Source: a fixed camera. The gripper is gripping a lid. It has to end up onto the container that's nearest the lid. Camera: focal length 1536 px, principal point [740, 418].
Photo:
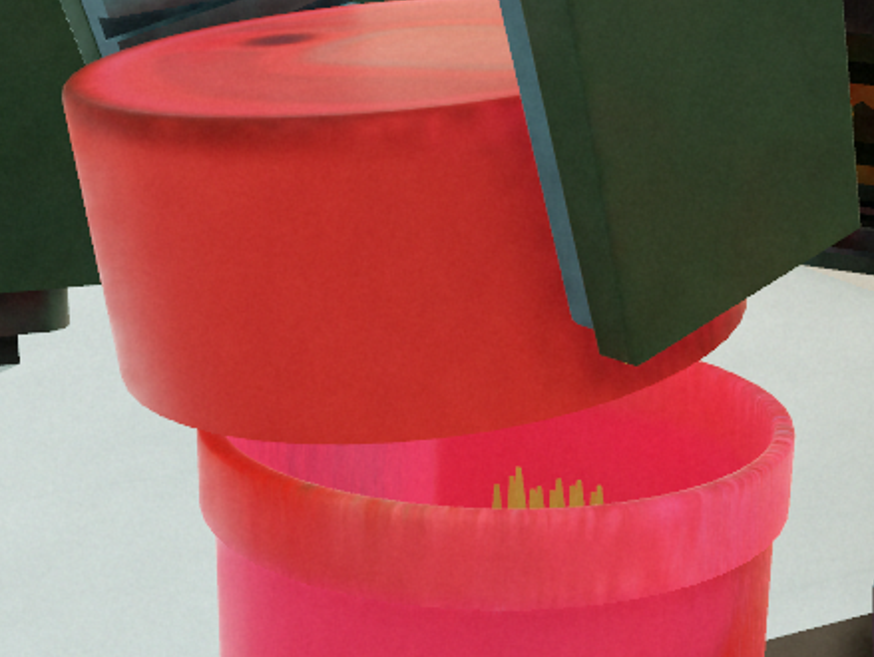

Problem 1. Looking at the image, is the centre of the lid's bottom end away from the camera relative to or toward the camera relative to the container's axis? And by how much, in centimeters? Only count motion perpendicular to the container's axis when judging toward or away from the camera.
Away, 0.63 cm
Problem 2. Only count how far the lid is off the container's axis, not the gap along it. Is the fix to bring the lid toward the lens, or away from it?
Toward the lens, 6.3 mm.
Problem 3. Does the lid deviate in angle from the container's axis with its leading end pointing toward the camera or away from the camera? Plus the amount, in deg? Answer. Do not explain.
Away, 5°
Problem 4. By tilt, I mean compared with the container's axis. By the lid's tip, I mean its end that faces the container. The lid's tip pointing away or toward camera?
away
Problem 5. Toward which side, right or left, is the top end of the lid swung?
left
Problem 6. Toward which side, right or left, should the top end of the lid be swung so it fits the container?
right
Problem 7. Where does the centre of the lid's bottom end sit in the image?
[442, 315]
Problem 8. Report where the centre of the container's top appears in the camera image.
[505, 406]
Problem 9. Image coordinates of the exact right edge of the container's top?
[792, 411]
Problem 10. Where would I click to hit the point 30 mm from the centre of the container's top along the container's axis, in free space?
[513, 29]
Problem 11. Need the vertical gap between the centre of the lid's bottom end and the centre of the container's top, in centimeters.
0.59 cm
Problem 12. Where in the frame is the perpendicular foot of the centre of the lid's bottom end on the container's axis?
[506, 336]
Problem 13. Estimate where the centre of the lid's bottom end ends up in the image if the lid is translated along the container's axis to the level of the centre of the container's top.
[442, 382]
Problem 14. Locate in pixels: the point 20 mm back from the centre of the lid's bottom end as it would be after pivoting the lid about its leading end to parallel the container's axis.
[445, 72]
